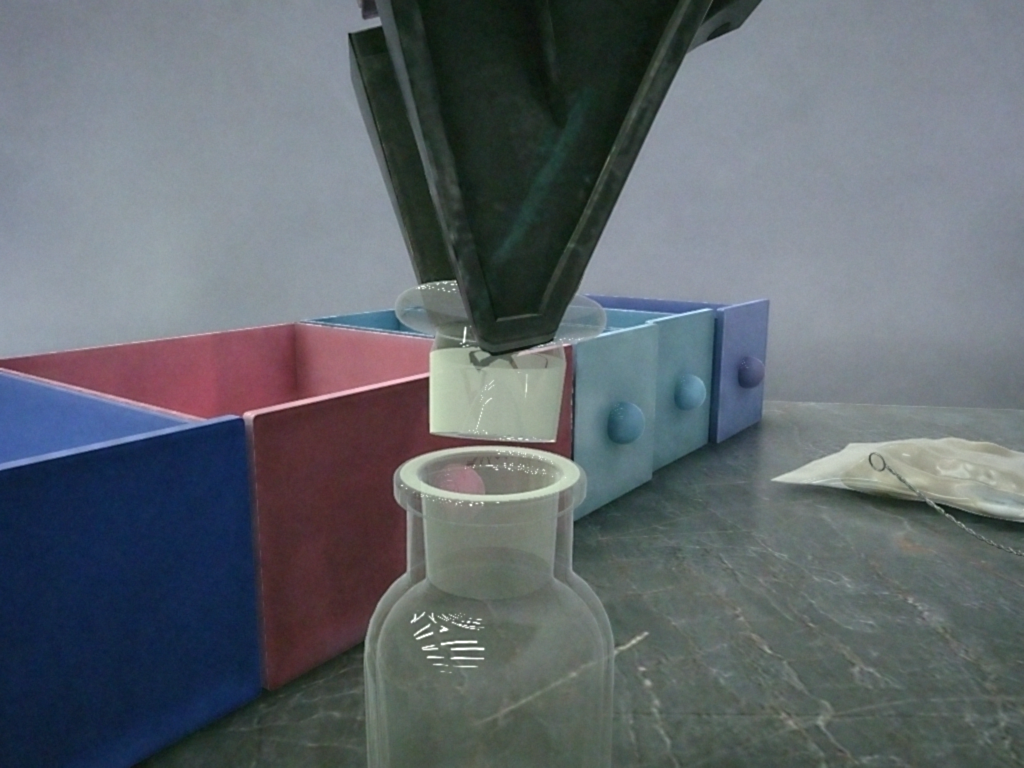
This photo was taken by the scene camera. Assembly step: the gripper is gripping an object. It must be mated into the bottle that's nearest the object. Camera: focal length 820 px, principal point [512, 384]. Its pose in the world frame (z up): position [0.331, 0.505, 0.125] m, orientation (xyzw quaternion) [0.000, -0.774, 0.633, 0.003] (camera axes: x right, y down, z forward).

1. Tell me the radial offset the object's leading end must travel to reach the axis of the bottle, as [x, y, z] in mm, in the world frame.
[0.3, 2.0, 0.0]
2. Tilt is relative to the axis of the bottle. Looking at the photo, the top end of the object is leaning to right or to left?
right
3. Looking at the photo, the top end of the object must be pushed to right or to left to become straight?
left
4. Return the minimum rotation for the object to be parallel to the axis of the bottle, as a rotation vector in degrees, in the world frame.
[-18, 3, 0]
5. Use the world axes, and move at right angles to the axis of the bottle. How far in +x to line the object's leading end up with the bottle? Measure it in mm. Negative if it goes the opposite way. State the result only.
0.3
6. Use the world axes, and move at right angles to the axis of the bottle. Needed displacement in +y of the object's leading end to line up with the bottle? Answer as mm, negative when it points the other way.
2.0
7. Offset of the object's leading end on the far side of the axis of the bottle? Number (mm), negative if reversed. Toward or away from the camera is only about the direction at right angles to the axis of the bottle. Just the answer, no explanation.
2.0
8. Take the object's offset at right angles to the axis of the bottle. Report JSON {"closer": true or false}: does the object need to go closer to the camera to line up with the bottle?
{"closer": true}
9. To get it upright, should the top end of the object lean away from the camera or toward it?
toward
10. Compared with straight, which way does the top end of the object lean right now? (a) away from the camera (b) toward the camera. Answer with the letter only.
a
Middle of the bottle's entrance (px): [490, 471]
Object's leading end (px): [492, 437]
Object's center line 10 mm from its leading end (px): [496, 381]
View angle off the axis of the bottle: 72 deg
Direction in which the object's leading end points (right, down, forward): [-0.06, 0.99, -0.11]
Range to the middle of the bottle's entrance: 14.5 cm
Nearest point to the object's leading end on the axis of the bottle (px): [490, 440]
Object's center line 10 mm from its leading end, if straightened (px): [492, 382]
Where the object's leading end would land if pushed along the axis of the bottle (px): [492, 467]
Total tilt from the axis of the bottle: 18 deg
